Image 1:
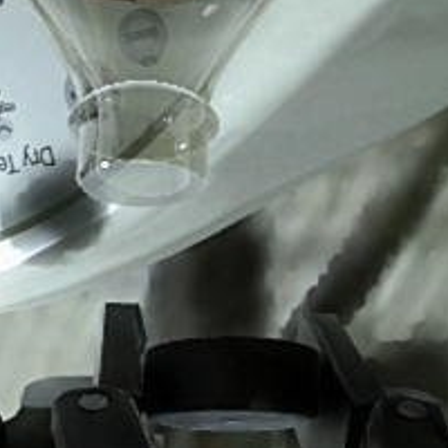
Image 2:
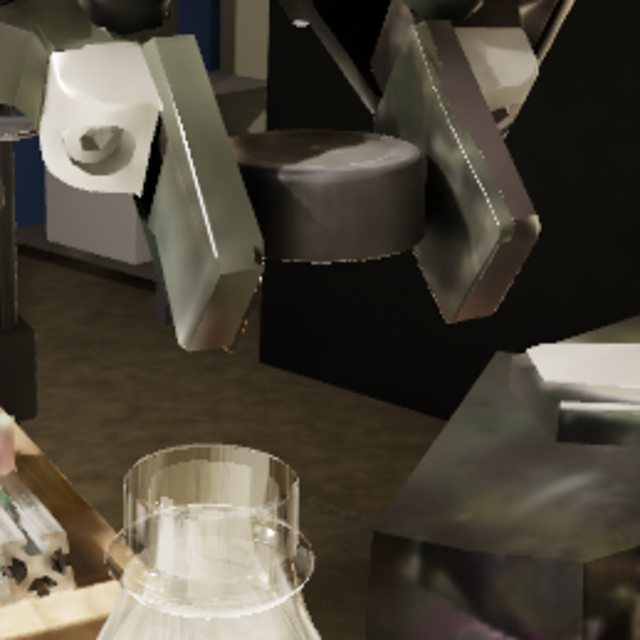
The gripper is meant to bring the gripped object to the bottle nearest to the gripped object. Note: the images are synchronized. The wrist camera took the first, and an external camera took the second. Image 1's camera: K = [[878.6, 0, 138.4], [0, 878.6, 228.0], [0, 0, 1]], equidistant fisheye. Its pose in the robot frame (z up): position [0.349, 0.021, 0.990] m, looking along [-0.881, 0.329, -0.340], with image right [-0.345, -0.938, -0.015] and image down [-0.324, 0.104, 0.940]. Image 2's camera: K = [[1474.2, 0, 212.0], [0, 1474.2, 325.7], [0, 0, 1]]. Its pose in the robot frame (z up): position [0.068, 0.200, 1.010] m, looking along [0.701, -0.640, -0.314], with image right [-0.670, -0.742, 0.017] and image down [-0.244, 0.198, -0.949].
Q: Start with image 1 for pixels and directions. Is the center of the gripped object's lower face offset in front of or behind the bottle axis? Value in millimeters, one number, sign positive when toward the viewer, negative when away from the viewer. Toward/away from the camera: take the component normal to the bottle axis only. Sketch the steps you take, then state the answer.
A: Image 1: leading end at (232, 354), bottle at (142, 185)
Image 2: leading end at (313, 232), bottle at (211, 475)
Let g be the gap along the axis, d the offset away from image 1's camera, and s the offset to the right in image 1
s ≈ 16.1 mm
In image 1 it looks 28.9 mm out along the axis: 0.92 g + 0.38 d - 0.02 s = 28.9
In image 2 it looks 33.6 mm out along the axis: 0.91 g - 0.37 d + 0.17 s = 33.6
Solving: g = 32.8 mm, d = -2.6 mm
Answer: +2.6
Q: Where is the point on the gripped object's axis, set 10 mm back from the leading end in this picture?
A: (231, 412)
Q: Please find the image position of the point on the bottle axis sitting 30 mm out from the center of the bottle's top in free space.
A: (140, 342)
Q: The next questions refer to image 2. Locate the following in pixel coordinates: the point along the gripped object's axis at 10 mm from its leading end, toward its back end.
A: (315, 160)
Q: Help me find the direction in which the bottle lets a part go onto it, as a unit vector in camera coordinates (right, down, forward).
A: [-0.02, 0.95, 0.31]
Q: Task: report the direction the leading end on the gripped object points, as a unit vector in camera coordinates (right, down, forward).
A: [0.00, 0.95, 0.32]
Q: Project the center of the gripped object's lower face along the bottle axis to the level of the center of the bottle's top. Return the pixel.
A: (305, 451)
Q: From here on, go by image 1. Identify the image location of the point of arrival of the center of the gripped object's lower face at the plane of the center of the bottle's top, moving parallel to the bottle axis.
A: (228, 179)
